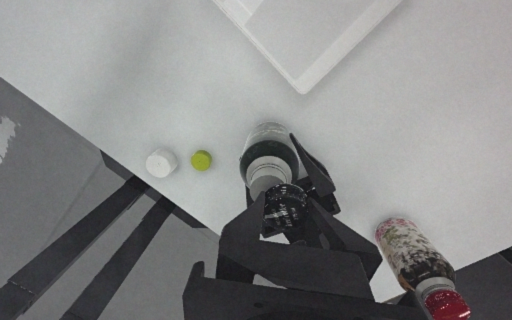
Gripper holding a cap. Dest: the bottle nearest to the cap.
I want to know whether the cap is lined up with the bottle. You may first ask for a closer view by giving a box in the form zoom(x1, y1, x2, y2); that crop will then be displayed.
zoom(220, 140, 340, 260)
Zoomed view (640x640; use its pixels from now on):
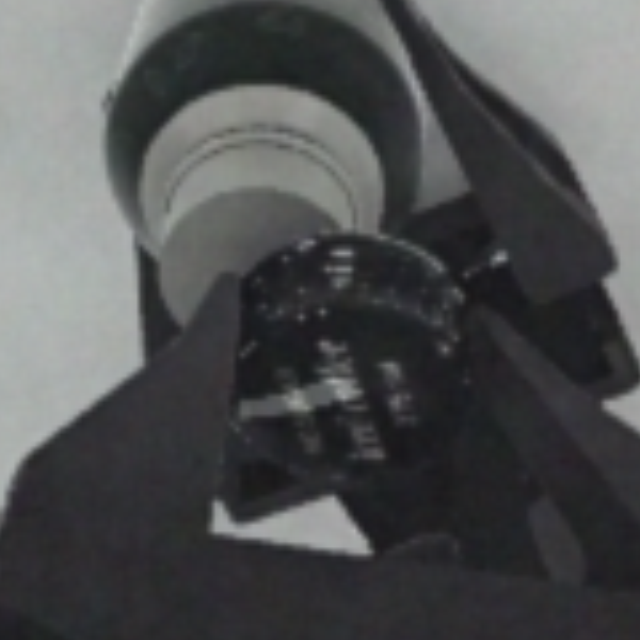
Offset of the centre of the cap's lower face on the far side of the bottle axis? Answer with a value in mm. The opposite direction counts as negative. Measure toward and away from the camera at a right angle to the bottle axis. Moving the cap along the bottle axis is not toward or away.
4.7
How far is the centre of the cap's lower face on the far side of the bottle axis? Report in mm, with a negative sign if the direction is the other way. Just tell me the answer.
4.7
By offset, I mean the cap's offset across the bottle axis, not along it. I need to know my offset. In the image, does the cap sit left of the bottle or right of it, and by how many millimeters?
Right of it, 14.2 mm
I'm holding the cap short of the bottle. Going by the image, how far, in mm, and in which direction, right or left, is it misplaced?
14.2 mm, right
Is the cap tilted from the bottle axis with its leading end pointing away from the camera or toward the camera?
Toward
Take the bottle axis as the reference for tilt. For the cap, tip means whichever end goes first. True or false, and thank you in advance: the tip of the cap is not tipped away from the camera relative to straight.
True
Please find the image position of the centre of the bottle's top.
[257, 276]
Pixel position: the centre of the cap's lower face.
[343, 314]
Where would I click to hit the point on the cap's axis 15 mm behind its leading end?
[347, 383]
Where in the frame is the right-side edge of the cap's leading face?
[461, 315]
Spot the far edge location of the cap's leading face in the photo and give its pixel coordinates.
[342, 395]
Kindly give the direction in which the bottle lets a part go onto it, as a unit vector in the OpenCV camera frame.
[0.08, -0.41, 0.91]
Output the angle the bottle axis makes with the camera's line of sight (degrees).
32°
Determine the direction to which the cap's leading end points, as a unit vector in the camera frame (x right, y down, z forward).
[0.07, -0.56, 0.83]
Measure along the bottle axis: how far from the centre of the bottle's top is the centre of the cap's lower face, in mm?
4.3 mm
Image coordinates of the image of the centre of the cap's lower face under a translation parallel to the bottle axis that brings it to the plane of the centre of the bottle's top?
[342, 300]
